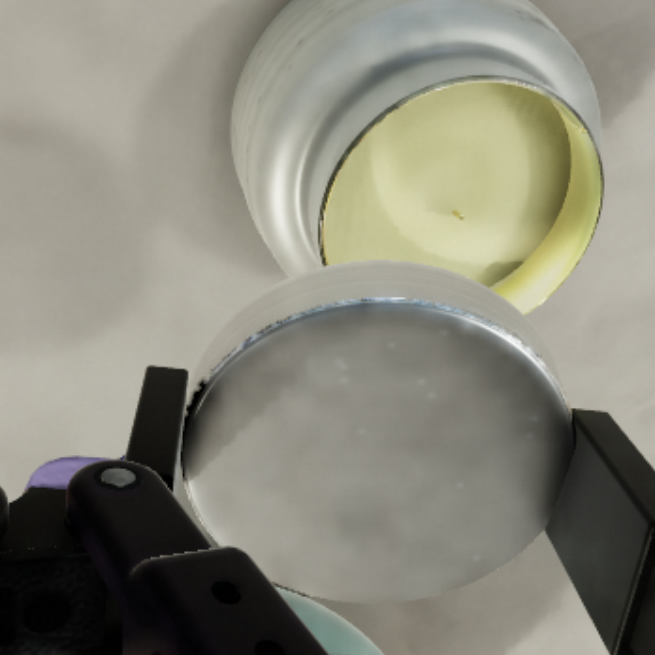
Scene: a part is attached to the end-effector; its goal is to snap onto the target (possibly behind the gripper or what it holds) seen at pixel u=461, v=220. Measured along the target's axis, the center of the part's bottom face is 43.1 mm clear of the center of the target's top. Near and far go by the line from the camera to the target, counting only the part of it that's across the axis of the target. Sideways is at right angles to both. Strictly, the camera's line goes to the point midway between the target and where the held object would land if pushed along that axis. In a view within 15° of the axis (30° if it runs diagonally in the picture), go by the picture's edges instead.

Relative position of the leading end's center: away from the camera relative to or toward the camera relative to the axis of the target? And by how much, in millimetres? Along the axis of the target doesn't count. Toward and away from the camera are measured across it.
0.5 mm away
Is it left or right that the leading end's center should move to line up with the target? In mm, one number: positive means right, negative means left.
32.5
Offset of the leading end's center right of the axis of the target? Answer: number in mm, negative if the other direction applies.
-32.5
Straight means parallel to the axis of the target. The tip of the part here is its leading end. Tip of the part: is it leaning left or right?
Right.
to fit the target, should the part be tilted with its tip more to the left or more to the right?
left
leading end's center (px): (370, 422)
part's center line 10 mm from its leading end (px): (373, 459)
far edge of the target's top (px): (512, 324)
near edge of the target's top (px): (403, 98)
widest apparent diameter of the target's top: 303 px
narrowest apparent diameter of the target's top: 247 px
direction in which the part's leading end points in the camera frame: [0.07, -0.55, 0.83]
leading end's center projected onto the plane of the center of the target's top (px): (321, 299)
